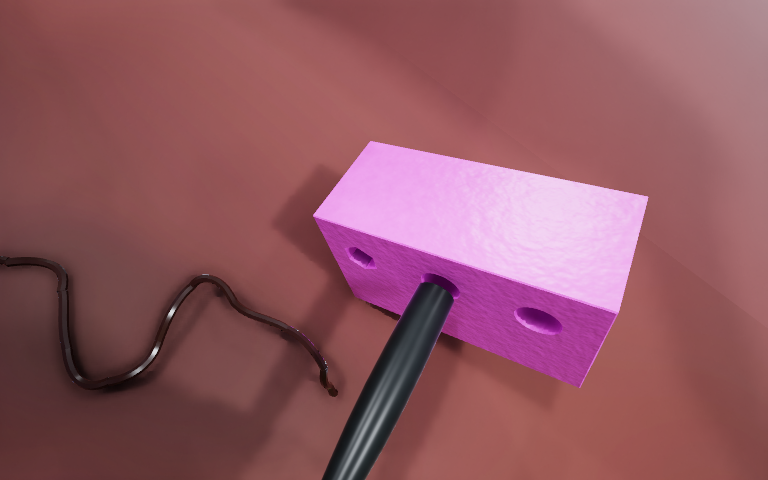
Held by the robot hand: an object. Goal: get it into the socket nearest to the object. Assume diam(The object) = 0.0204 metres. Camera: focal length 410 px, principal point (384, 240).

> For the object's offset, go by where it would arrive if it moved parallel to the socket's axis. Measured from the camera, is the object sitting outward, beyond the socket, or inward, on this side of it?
Inward
